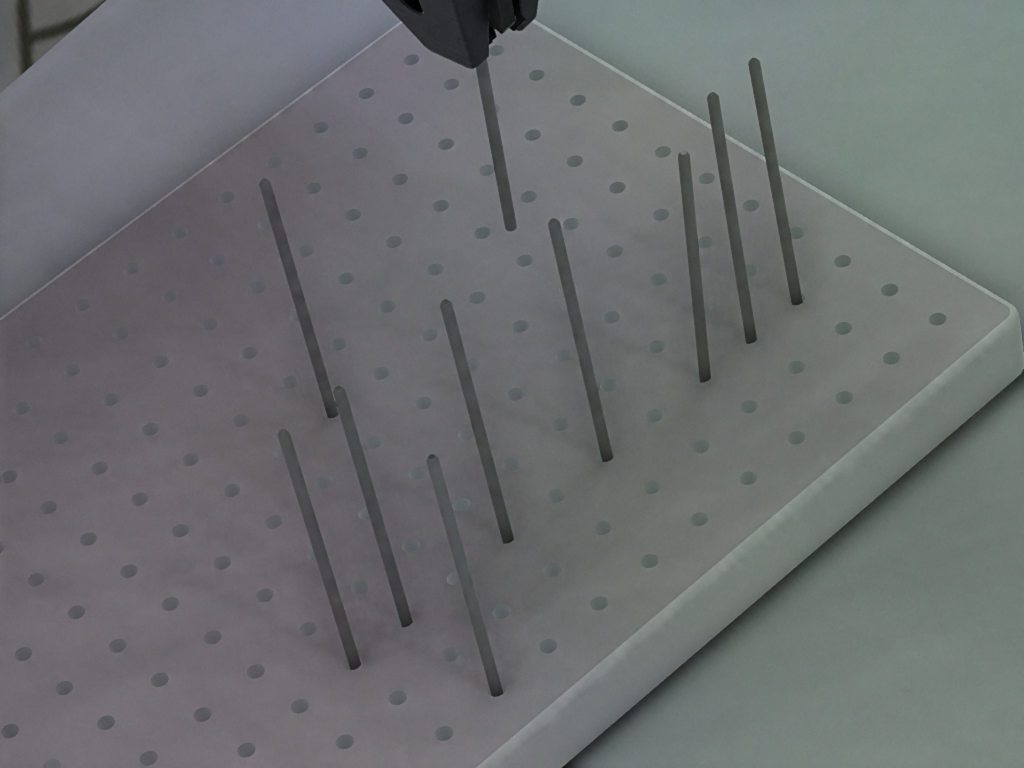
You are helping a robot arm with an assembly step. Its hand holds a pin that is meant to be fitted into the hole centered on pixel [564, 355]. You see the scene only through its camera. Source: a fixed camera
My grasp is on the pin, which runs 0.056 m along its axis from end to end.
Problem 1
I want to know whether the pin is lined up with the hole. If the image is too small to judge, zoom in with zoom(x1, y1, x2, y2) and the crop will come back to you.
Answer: zoom(200, 0, 800, 600)
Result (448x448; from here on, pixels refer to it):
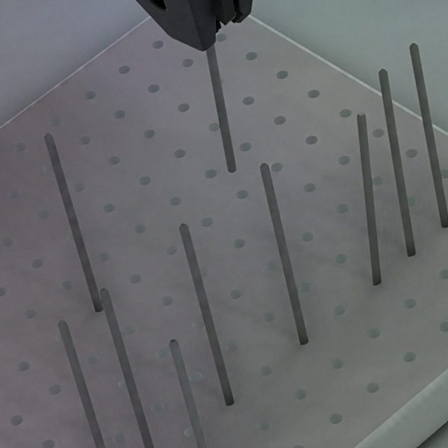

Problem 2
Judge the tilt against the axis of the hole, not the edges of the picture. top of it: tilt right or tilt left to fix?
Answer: left

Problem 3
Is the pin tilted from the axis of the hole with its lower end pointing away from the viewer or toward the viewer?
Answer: Away

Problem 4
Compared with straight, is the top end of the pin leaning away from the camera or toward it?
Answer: Toward

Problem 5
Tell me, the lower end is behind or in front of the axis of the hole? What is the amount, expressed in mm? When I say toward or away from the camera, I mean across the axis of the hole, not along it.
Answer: In front, 6.1 mm

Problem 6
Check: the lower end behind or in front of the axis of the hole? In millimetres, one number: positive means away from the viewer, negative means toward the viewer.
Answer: -6.1

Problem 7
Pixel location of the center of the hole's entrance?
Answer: (271, 265)

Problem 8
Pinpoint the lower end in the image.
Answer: (232, 170)

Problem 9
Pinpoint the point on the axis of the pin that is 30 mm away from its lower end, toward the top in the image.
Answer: (216, 80)

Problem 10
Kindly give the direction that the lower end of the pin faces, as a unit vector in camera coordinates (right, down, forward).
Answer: [0.10, 0.51, 0.86]

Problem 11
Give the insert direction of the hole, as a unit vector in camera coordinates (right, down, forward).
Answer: [0.17, 0.69, 0.70]

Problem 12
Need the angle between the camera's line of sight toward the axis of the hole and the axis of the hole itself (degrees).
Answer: 45.6°

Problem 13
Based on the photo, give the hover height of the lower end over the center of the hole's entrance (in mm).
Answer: 32.7 mm

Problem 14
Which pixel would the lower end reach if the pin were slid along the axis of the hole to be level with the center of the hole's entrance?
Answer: (260, 290)
